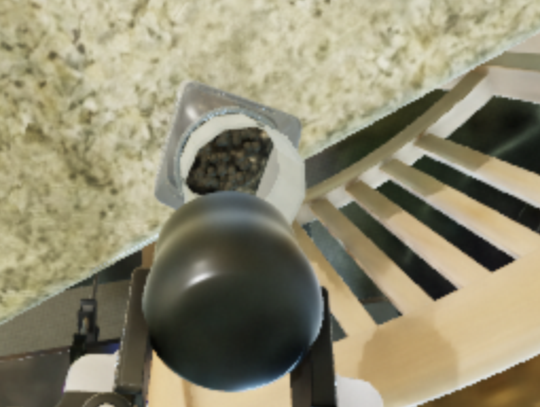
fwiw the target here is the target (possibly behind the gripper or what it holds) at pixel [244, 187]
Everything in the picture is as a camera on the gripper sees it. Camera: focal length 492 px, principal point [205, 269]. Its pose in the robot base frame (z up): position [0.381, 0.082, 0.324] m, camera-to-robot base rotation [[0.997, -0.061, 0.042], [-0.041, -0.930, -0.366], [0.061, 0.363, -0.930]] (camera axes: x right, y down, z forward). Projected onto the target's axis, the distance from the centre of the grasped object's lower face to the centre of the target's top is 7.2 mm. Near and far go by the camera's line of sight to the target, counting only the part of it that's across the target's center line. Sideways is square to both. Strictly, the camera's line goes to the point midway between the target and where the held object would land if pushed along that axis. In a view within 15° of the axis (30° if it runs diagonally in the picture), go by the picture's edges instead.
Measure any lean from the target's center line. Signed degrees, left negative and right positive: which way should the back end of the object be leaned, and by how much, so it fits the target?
+6°
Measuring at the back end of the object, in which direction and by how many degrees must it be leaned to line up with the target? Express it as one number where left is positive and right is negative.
-6°
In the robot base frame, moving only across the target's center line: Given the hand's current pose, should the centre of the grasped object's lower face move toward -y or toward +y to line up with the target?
+y
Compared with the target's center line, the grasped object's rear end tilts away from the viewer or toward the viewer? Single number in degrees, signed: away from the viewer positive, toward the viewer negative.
8
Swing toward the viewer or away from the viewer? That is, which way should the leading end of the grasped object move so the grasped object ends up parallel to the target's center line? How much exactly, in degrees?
Away, 8°
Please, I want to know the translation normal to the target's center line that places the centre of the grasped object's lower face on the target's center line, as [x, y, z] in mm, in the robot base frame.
[7.1, 21.4, 0.0]
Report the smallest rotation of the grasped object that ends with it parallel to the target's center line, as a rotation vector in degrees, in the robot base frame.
[-9, 3, 0]
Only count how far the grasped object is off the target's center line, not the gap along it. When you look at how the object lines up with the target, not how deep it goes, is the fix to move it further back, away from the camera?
No
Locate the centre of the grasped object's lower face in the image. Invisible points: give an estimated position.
[226, 258]
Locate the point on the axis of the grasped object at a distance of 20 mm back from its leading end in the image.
[230, 292]
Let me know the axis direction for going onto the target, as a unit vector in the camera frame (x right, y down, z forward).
[-0.06, -0.36, 0.93]
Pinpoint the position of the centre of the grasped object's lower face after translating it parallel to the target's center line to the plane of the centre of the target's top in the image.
[224, 251]
